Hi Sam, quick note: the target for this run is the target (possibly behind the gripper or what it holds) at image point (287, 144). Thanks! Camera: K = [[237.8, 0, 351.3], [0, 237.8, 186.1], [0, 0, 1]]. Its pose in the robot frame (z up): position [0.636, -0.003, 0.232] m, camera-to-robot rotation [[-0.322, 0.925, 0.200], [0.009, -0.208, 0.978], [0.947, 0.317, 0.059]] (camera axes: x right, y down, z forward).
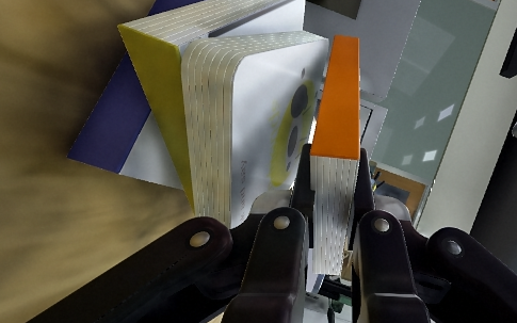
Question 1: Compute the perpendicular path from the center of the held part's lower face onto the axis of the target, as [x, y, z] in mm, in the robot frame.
[-1.5, -11.8, 0.0]

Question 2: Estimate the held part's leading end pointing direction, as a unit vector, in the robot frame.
[0.23, -0.05, -0.97]

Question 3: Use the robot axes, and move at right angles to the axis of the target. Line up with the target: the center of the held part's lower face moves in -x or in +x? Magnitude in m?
-x, 0.0015 m

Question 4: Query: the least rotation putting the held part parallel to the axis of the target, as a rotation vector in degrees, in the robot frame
[3, 14, 0]

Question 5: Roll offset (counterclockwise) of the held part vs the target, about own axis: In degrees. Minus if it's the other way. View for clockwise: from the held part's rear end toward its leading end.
+12

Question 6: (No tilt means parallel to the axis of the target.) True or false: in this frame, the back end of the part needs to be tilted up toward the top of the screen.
False

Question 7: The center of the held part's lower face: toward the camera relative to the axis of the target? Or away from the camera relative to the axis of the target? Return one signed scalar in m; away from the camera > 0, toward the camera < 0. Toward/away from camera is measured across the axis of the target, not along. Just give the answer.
+0.0119

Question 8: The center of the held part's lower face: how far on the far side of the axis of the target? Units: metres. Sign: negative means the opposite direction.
+0.0119

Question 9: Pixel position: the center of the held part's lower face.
(322, 155)

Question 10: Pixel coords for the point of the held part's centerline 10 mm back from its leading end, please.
(340, 157)

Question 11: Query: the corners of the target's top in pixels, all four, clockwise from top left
(233, 59), (331, 37), (303, 167), (232, 282)

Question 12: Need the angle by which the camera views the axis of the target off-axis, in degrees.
76°

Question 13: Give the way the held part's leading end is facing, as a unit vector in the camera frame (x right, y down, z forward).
[-0.99, -0.08, -0.06]

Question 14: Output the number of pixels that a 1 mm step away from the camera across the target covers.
0.5

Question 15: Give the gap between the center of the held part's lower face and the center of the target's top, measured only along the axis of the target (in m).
0.0167 m

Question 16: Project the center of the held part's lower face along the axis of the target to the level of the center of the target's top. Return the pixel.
(293, 145)

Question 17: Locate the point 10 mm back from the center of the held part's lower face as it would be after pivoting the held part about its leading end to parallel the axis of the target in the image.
(339, 161)

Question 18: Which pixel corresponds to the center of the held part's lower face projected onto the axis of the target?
(320, 155)
